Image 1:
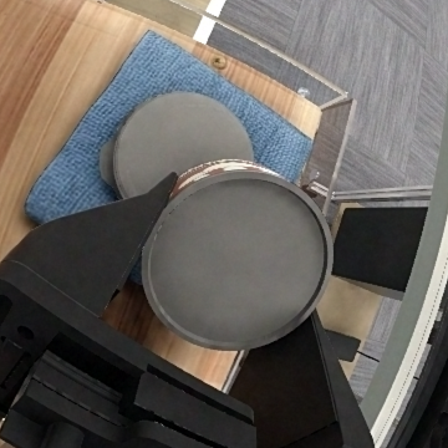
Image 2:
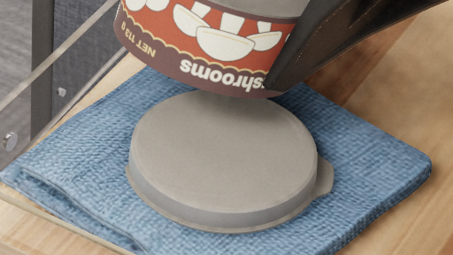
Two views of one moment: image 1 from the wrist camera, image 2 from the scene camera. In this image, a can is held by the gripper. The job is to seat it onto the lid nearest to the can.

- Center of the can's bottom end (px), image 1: (227, 239)
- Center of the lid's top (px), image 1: (188, 160)
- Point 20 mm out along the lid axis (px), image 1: (202, 152)
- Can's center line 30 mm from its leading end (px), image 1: (241, 270)
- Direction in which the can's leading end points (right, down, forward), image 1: [-0.06, -0.31, 0.95]
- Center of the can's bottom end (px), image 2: (204, 50)
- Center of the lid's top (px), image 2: (224, 146)
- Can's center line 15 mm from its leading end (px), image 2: (217, 11)
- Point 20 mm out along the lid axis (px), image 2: (230, 100)
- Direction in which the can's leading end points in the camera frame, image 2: [-0.31, 0.86, 0.41]
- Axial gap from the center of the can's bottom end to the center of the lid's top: 12.9 mm
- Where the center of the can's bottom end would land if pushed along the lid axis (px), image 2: (201, 79)
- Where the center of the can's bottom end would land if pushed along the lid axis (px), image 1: (216, 237)

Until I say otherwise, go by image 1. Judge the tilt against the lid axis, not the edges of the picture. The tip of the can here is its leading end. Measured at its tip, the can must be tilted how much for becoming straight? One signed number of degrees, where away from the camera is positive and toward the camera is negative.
-14°

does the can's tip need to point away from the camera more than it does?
no

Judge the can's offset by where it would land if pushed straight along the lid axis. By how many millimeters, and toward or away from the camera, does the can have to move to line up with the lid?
7.8 mm toward the camera.

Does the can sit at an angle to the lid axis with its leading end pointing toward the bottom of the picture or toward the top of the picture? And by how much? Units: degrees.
Up, 14°

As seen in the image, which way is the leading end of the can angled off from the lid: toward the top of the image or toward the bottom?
top

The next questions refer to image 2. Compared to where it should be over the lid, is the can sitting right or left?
left
